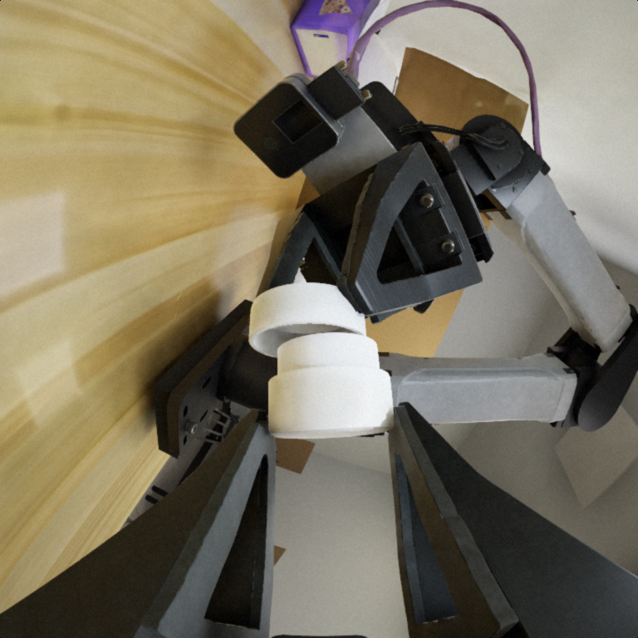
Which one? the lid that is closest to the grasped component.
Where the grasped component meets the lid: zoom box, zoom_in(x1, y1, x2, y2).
zoom_in(230, 230, 520, 520)
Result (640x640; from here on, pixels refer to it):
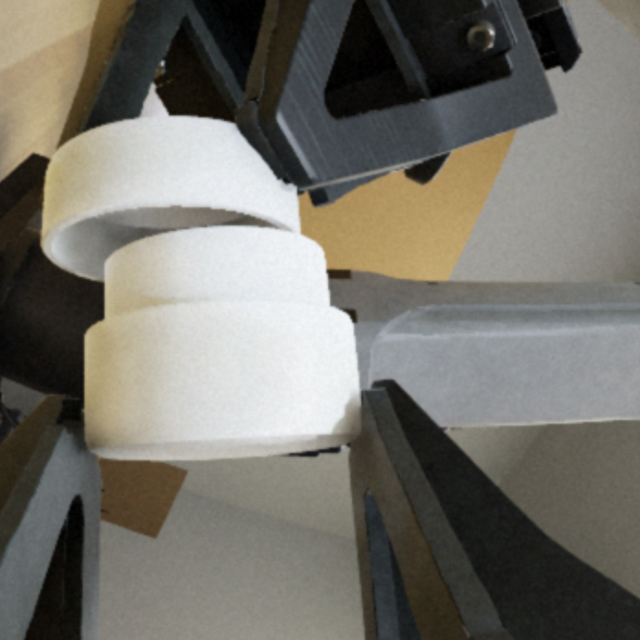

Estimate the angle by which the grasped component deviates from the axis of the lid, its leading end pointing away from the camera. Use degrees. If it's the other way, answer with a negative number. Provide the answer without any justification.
1

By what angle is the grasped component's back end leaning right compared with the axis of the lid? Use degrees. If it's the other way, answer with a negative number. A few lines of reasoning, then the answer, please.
Leading end at (214,267)
20 mm back along its center line: (223,419)
If it were straight, that would be at (220,419)
The difference has a component of 3.1 px right
At about 8.1 px/mm, that's 3.1 / 8.1 = 0.4 mm
Its back end leans asin(0.4 / 20) = 1° that way, so its leading end points left
Answer: 1

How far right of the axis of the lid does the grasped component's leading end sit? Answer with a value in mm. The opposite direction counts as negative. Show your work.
Leading end at (214,267), lid at (171,252)
Gap along the axis ≈ 1.5 mm
Pushed straight in, it lands at (214,256)
Its miss has a component of 43.0 px right
Scale that way ≈ 7.65 px/mm
Offset = 43.0 / 7.65 = 5.6 mm
Answer: 5.6
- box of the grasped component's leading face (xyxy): [105, 226, 324, 297]
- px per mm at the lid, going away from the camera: 2.5
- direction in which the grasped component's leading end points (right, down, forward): [-0.05, -0.91, 0.41]
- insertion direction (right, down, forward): [-0.03, -0.92, 0.40]
